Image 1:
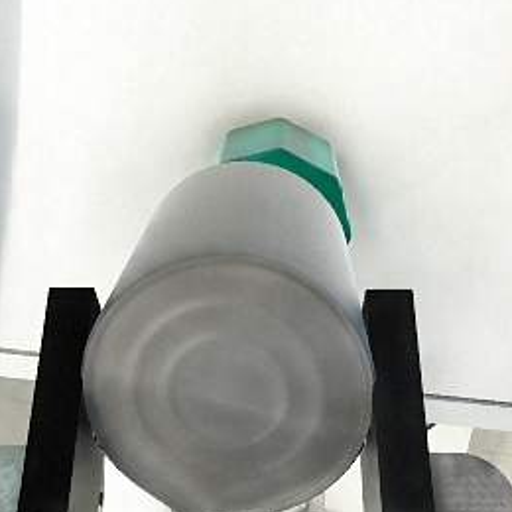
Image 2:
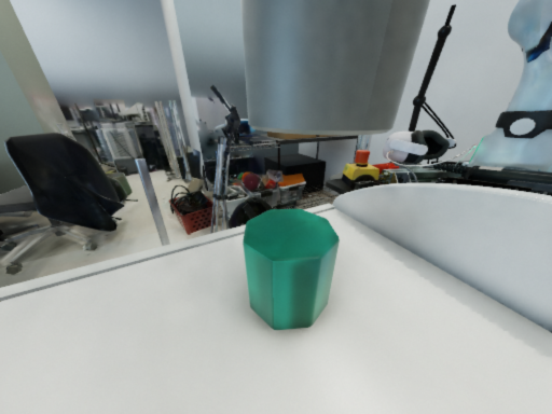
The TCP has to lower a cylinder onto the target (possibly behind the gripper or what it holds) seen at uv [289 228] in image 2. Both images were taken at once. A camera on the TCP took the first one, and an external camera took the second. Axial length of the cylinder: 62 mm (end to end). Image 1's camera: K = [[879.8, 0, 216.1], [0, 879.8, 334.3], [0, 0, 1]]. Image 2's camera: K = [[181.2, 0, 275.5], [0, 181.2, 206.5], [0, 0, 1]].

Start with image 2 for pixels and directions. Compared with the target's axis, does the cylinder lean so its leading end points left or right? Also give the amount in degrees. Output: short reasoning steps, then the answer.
Leading end at [315, 127]
20 mm back along its center line: [324, 47]
If it were straight, that would be at [322, 48]
The difference has a component of 1.6 px right
At about 3.75 px/mm, that's 1.6 / 3.75 = 0.4 mm
Its tail end leans asin(0.4 / 20) = 1° that way, so its leading end points left
=> Left, 1°
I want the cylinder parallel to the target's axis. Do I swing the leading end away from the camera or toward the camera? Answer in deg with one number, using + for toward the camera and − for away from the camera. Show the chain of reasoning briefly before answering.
Leading end at [315, 127]
20 mm back along its center line: [324, 47]
If it were straight, that would be at [322, 48]
The difference has a component of 0.5 px toward the camera
At about 1.26 px/mm, that's 0.5 / 1.26 = 0.4 mm
Its tail end leans asin(0.4 / 20) = 1° that way, so its leading end points away from the camera
=> 1
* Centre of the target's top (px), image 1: [270, 229]
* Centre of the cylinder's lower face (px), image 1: [244, 262]
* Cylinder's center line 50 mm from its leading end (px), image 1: [230, 362]
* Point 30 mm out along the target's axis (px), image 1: [269, 271]
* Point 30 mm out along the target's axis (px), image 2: [291, 157]
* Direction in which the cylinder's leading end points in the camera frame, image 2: [-0.01, 0.88, 0.47]
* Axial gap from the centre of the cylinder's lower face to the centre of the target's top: 39.8 mm
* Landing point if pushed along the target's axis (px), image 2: [307, 230]
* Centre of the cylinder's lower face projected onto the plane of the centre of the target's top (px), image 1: [250, 207]
